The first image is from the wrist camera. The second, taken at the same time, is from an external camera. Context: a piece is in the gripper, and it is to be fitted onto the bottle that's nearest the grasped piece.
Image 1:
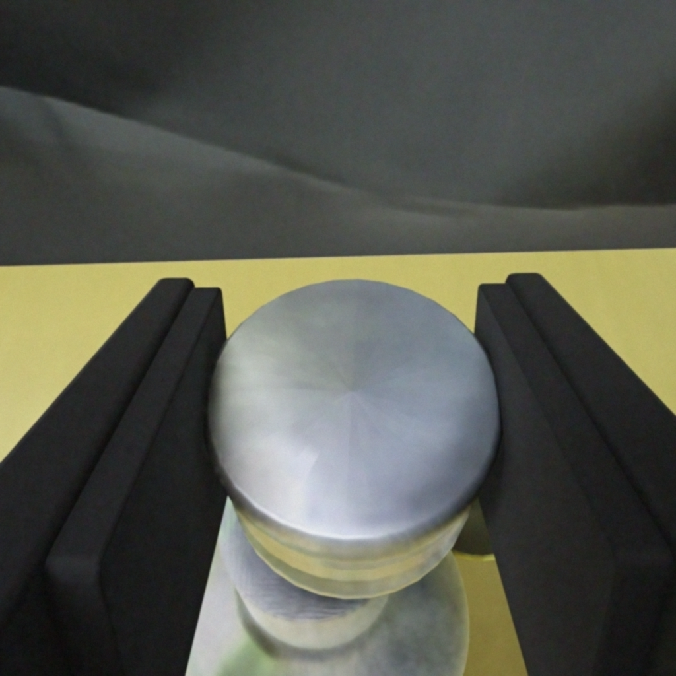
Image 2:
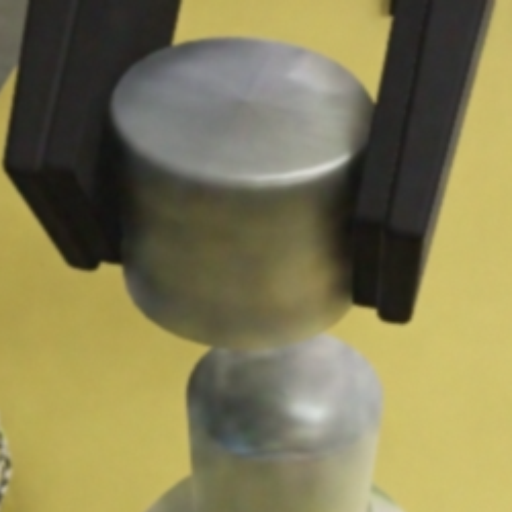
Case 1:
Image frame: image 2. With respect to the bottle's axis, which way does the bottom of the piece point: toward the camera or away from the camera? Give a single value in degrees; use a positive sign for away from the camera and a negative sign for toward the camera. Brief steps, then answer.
If it were straight, the piece would be seen about 51° from end-on
It's seen about 53° from end-on
Its top leans 53 - 51 = 2° away from the camera, so its bottom points toward the camera
So: -2

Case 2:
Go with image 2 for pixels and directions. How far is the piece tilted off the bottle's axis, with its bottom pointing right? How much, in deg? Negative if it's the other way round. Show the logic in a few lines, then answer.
Bottom at (243, 277)
20 mm back along its center line: (244, 121)
If it were straight, that would be at (242, 125)
The difference has a component of 2.1 px right
At about 9.41 px/mm, that's 2.1 / 9.41 = 0.2 mm
Its top leans asin(0.2 / 20) = 1° that way, so its bottom points left
So: -1

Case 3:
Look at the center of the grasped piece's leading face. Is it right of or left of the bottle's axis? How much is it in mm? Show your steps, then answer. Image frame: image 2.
Bottom at (243, 277), bottle at (285, 393)
Gap along the axis ≈ 18.0 mm
Pushed straight on, it lands at (243, 384)
Its miss has a component of 41.6 px left
Scale that way ≈ 7.29 px/mm
Offset = 41.6 / 7.29 = 5.7 mm
So: Left, 5.7 mm

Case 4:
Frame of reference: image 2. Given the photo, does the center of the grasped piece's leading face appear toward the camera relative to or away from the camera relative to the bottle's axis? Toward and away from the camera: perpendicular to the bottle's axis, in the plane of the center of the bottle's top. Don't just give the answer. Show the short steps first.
Image 2: bottom at (243, 277), bottle at (285, 393)
Image 1: bottom at (351, 476), bottle at (310, 522)
Let g be the gap along the axis, d the offset away from image 2's camera, and s the offset to the right in image 2
s ≈ -5.7 mm
In image 2 it looks 13.7 mm out along the axis: 0.71 g + 0.71 d + 0.02 s = 13.7
In image 1 it looks 4.6 mm out along the axis: 0.32 g - 0.95 d - 0.05 s = 4.6
Solving: g = 18.0 mm, d = 1.5 mm
So: Away
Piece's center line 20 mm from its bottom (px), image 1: (352, 403)
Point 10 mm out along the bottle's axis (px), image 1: (307, 497)
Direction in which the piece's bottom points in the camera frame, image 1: [0.01, 0.54, 0.84]
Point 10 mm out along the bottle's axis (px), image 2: (287, 338)
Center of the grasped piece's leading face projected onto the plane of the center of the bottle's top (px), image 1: (350, 525)

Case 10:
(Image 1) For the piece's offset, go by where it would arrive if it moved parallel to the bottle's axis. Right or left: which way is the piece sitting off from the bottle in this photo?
right

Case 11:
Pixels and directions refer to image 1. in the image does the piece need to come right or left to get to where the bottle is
left
